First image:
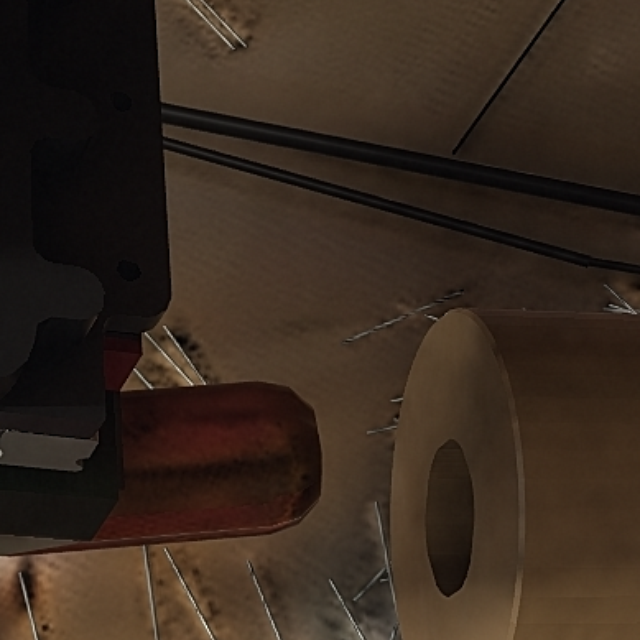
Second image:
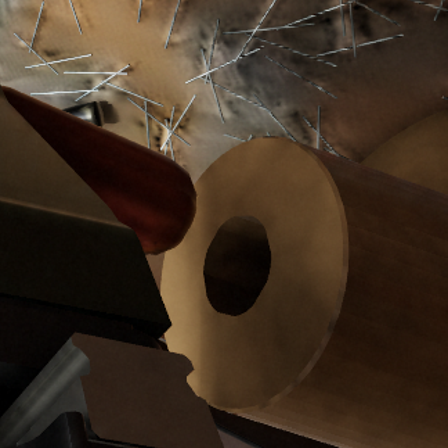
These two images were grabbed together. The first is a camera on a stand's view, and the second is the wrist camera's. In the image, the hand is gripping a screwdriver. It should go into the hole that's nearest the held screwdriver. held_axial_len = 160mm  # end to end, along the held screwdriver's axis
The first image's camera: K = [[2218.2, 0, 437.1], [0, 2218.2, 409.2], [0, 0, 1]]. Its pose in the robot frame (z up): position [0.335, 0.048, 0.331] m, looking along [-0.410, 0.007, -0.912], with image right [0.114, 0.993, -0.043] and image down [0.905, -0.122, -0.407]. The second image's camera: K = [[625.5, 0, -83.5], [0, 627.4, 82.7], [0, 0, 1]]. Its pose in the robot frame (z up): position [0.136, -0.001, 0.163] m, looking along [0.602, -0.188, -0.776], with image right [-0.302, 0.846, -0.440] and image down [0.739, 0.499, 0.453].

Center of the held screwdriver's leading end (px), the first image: [322, 453]
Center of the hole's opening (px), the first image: [449, 518]
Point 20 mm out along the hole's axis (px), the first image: [307, 517]
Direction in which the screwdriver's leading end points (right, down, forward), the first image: [0.98, -0.08, 0.16]
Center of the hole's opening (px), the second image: [234, 264]
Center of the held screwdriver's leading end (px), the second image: [184, 220]
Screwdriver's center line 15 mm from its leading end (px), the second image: [114, 189]
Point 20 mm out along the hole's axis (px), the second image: [148, 235]
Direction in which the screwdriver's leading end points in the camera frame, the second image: [0.91, 0.40, -0.08]
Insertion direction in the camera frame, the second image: [0.94, 0.32, 0.08]
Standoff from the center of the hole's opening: 18 mm
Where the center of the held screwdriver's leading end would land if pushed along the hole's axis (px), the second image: [263, 247]
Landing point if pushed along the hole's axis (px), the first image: [445, 454]
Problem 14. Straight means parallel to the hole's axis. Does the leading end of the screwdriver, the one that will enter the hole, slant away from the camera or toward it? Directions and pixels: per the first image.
toward
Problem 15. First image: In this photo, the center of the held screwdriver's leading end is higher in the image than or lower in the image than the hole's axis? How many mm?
Higher, 9 mm
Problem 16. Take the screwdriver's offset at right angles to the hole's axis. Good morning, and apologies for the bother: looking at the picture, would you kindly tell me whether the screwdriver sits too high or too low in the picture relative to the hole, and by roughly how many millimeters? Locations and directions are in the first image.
Too high, by 9 mm
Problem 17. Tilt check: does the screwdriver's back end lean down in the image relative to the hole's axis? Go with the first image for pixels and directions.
Yes
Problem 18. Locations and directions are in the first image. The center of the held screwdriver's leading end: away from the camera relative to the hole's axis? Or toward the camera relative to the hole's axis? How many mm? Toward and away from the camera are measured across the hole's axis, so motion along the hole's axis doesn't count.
Away, 2 mm
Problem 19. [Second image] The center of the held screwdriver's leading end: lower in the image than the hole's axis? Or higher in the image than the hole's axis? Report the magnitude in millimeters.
Higher, 5 mm
